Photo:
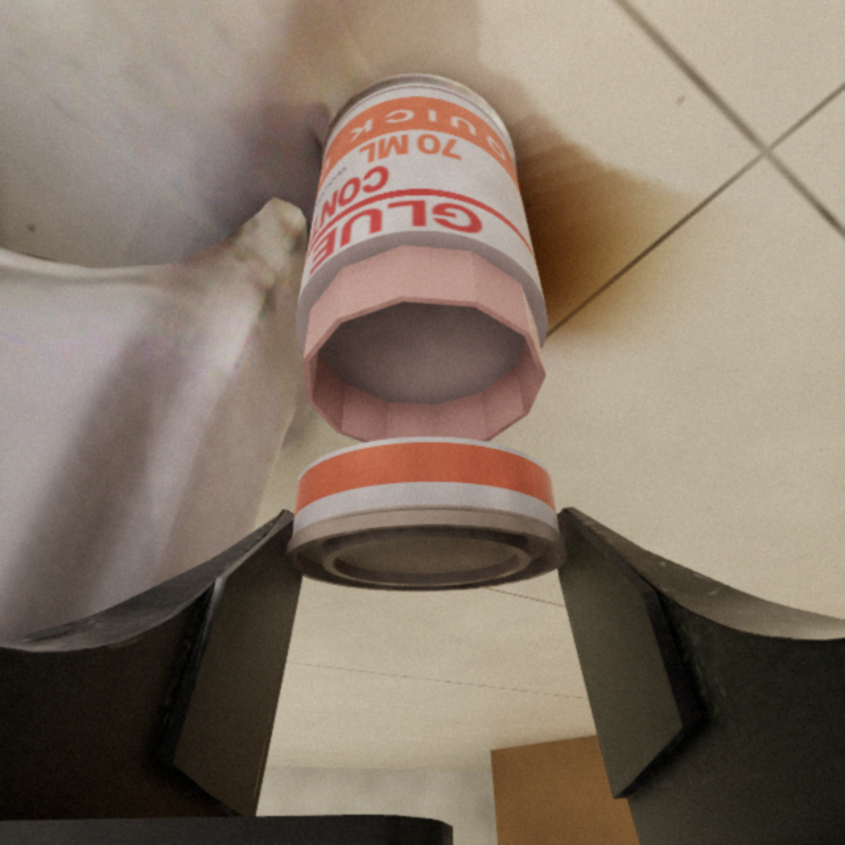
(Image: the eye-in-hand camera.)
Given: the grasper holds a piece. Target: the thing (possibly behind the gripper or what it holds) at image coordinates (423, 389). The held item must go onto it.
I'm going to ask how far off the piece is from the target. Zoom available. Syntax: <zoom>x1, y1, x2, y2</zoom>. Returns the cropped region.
<zoom>140, 150, 640, 650</zoom>
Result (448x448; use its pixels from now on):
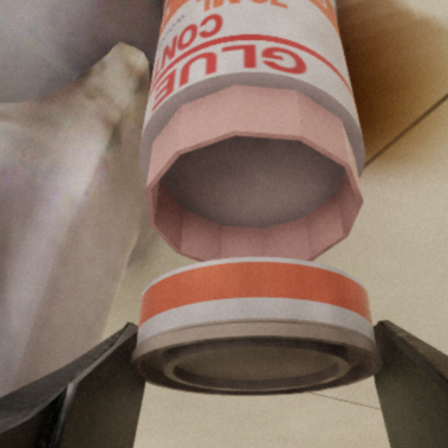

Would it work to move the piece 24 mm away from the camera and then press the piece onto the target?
Not yet. That move goes the wrong way. Swing the piece's tail end 8.3° towards the camera, pivoting on its leading end. Shift the piece 24 mm towards the camera. Then guide it straight on.
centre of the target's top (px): (254, 214)
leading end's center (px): (255, 306)
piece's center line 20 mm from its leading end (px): (257, 372)
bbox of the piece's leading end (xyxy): [141, 256, 368, 339]
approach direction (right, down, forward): [-0.02, -0.81, 0.59]
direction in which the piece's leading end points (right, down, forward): [-0.02, -0.88, 0.47]

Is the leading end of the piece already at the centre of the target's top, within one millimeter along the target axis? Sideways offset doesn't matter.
no
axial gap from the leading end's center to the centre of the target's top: 16 mm
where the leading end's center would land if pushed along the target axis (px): (254, 261)
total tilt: 8.3°
